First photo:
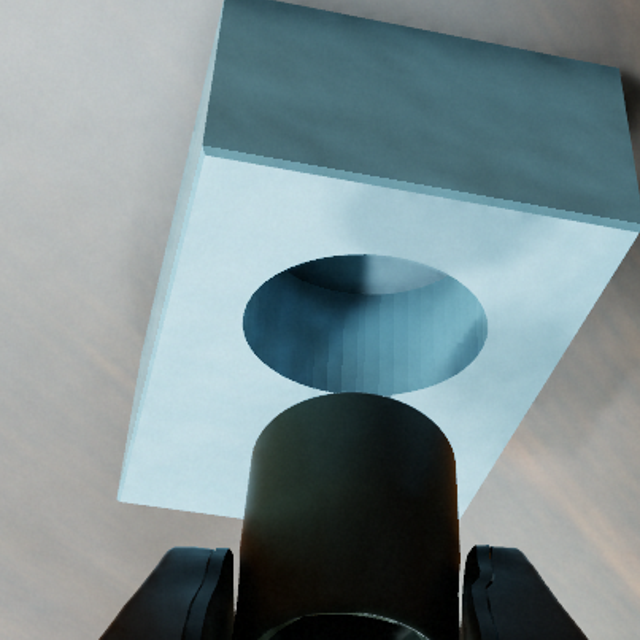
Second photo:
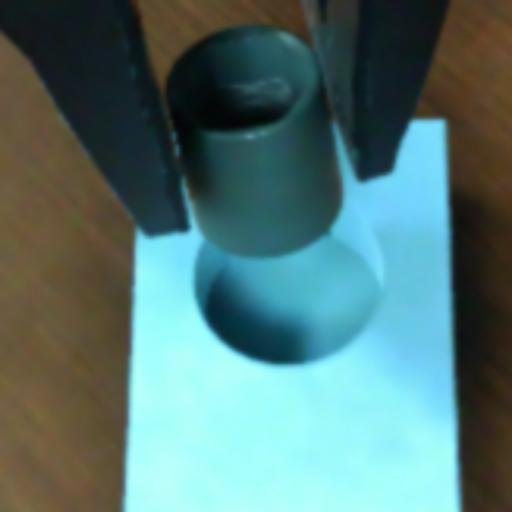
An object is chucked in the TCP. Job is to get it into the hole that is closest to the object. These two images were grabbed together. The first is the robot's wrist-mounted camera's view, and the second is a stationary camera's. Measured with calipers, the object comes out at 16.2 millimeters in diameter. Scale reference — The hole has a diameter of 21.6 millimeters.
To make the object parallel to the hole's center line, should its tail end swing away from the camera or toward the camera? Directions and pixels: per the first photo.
away
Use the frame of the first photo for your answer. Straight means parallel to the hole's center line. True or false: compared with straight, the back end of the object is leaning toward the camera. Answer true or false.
true
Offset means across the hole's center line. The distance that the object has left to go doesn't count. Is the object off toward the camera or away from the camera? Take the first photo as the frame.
toward the camera
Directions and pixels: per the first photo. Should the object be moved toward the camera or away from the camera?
away from the camera
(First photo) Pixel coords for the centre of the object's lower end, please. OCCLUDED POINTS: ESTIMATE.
[353, 464]
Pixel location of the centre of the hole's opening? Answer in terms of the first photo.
[364, 329]
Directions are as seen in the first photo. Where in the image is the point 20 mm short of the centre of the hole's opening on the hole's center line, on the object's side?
[358, 551]
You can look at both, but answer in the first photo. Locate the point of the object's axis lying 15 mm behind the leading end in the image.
[347, 630]
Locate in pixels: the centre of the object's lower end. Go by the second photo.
[268, 203]
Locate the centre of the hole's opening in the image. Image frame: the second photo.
[287, 275]
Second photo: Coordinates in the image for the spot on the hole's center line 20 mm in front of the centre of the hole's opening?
[274, 197]
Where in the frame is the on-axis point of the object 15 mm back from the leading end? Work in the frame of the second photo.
[248, 104]
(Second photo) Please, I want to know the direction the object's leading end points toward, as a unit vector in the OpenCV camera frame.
[0.18, 0.62, 0.77]
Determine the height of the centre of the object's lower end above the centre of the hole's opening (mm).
14 mm
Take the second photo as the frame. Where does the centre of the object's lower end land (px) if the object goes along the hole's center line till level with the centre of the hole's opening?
[278, 257]
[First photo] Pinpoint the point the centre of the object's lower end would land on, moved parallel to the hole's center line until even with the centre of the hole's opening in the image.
[358, 313]
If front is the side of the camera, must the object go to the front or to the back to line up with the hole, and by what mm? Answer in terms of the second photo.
To the front, 2 mm.
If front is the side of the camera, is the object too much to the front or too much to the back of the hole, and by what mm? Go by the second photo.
Too much to the back, 2 mm.
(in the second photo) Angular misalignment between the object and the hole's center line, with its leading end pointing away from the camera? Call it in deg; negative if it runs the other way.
-15
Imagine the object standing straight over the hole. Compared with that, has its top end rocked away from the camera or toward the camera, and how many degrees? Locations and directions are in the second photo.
Away from the camera, 15 degrees.
